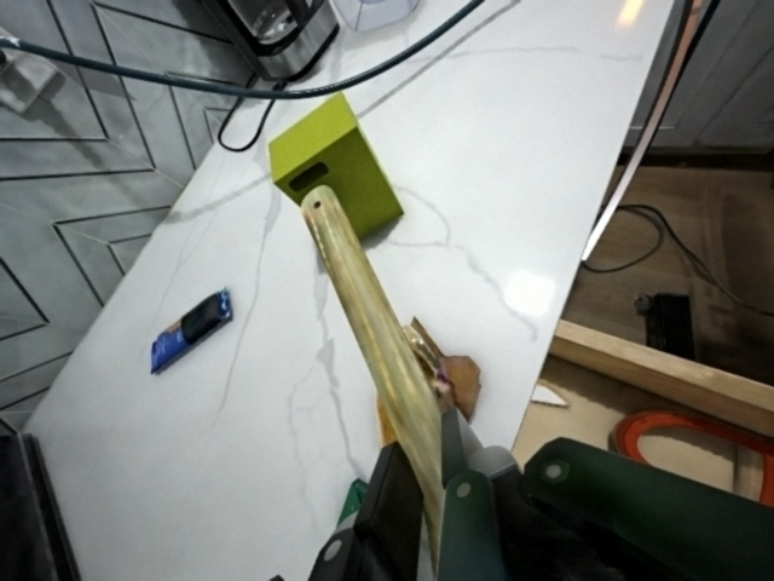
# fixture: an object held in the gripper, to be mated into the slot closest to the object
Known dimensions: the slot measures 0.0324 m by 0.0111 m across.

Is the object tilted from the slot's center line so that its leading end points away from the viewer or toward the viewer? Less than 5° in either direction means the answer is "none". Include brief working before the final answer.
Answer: If it were straight, the object would be seen about 39° from end-on
It's seen about 36° from end-on
Its tail end leans 39 - 36 = 3° toward the viewer, so its leading end points away from the viewer
Final answer: none
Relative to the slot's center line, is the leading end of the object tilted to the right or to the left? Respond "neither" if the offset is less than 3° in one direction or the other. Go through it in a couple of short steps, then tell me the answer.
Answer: Leading end at (313, 193)
50 mm back along its center line: (334, 238)
If it were straight, that would be at (324, 243)
The difference has a component of 10.6 px to the right
At about 1.56 px/mm, that's 10.6 / 1.56 = 6.8 mm
Its tail end leans asin(6.8 / 50) = 8° that way, so its leading end points to the left
Final answer: left
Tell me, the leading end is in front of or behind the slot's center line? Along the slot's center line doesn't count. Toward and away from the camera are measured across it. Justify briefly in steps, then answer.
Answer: Leading end at (313, 193), slot at (308, 177)
Gap along the axis ≈ 12.3 mm
Pushed straight in, it lands at (310, 182)
Its miss has a component of 5.4 px away from the viewer
Scale that way ≈ 1.19 px/mm
Offset = 5.4 / 1.19 = 4.5 mm
Final answer: behind
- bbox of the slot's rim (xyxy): [289, 162, 328, 192]
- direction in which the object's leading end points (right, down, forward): [-0.42, -0.78, 0.47]
